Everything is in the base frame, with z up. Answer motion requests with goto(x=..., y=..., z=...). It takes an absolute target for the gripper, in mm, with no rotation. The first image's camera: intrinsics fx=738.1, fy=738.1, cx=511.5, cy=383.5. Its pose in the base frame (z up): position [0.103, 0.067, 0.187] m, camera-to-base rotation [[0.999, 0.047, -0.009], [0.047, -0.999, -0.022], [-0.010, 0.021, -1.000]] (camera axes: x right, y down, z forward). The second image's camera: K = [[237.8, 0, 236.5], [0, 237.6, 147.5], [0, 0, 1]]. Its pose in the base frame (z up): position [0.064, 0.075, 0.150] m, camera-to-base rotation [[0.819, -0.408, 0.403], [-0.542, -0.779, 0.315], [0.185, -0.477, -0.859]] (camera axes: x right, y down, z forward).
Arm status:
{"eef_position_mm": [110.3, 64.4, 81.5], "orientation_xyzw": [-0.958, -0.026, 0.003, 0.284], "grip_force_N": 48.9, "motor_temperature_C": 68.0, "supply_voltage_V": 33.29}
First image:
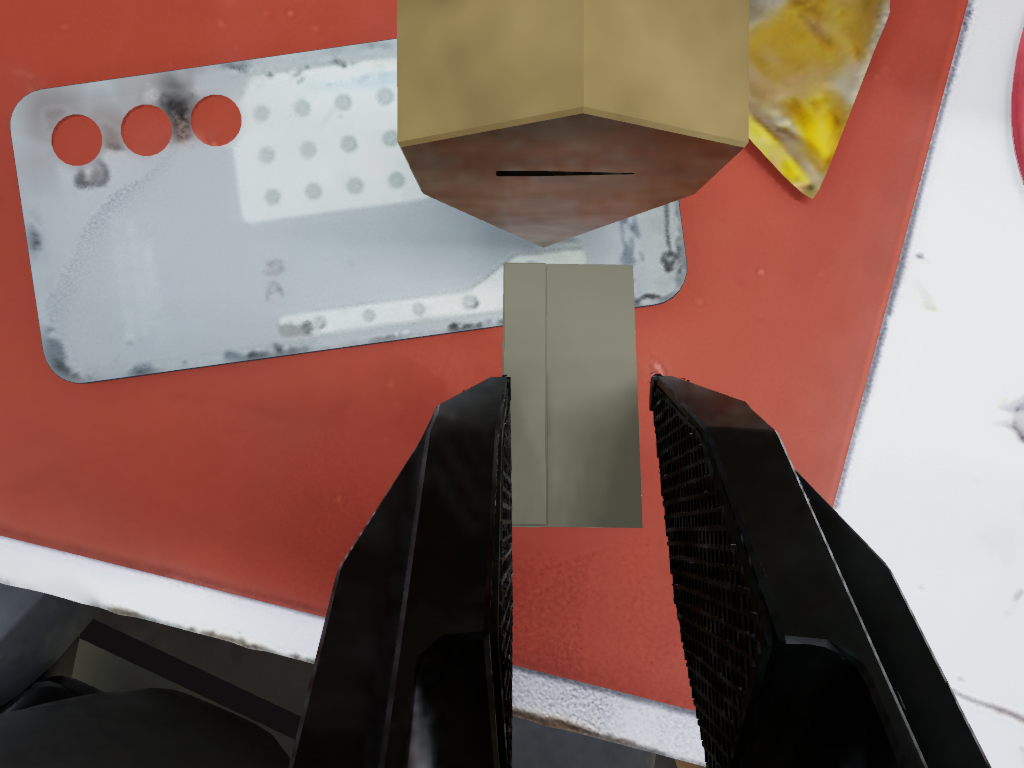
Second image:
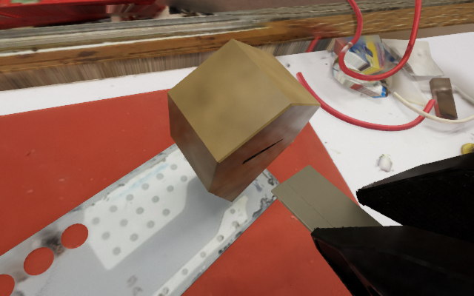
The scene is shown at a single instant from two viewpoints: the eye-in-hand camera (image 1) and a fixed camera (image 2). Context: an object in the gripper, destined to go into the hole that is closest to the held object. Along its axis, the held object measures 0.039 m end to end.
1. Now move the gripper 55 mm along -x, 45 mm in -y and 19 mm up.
goto(x=55.3, y=19.4, z=100.5)
